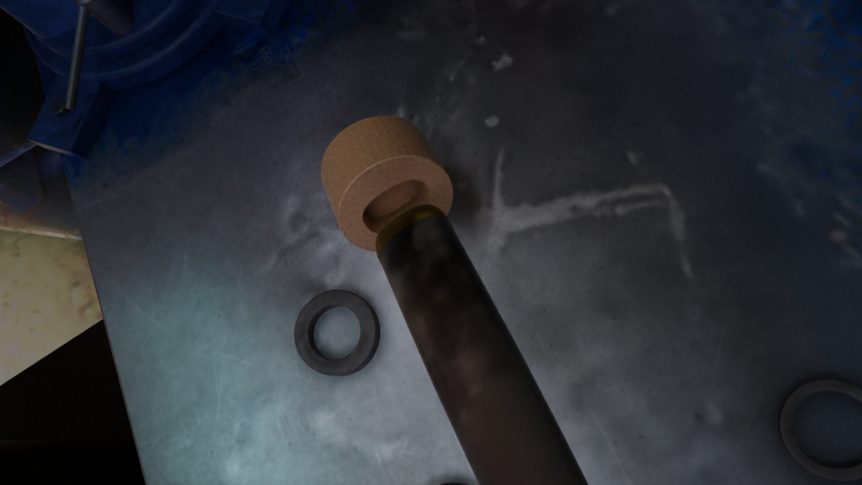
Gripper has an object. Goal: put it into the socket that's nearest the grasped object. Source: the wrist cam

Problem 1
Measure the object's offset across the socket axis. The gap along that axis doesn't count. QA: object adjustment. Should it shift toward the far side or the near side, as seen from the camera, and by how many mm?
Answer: Far side, 15 mm
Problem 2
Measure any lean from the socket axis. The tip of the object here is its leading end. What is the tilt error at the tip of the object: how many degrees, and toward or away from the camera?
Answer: 5° away from the camera
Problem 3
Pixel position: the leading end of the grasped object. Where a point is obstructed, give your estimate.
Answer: [409, 229]
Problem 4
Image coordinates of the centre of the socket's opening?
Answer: [397, 207]
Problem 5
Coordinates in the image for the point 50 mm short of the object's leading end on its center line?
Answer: [451, 314]
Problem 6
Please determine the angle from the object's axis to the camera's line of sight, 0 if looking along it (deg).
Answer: 39 deg
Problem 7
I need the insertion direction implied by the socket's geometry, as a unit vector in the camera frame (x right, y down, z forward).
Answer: [-0.34, -0.64, 0.69]
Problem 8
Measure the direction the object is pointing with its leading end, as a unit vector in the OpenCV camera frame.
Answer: [-0.31, -0.58, 0.76]
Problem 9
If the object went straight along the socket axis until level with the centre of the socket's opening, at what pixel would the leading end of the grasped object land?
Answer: [385, 183]
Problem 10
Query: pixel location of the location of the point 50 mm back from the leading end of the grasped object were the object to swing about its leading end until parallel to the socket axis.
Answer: [455, 322]
